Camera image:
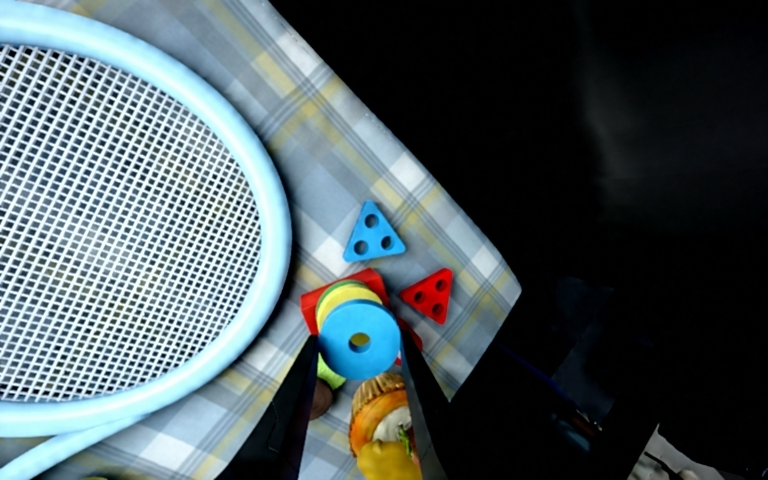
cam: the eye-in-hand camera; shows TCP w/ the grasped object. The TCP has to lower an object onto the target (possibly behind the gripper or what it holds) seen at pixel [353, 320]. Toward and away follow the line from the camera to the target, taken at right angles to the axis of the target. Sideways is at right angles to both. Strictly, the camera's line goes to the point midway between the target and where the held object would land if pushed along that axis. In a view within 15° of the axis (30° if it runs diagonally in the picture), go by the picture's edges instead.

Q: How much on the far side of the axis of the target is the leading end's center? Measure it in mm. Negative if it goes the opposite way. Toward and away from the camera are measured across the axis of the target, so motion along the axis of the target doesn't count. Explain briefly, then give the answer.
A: Leading end at x=360, y=335, target at x=353, y=320
Gap along the axis ≈ 23.6 mm
Pushed straight on, it lands at x=351, y=317
Its miss has a component of 2.7 px nearer to the camera
Scale that way ≈ 1.41 px/mm
Offset = 2.7 / 1.41 = 1.9 mm
Final answer: -1.9

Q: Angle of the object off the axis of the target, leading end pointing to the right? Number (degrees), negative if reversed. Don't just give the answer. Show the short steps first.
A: Leading end at x=360, y=335
10 mm back along its center line: x=359, y=345
If it were straight, that would be at x=364, y=344
The difference has a component of 4.5 px to the left
At about 1.98 px/mm, that's 4.5 / 1.98 = 2.3 mm
Its rear end leans asin(2.3 / 10) = 13° that way, so its leading end points to the right
Final answer: 13
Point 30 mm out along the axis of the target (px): x=364, y=344
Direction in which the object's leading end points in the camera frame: [-0.07, -0.16, 0.98]
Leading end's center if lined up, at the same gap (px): x=361, y=338
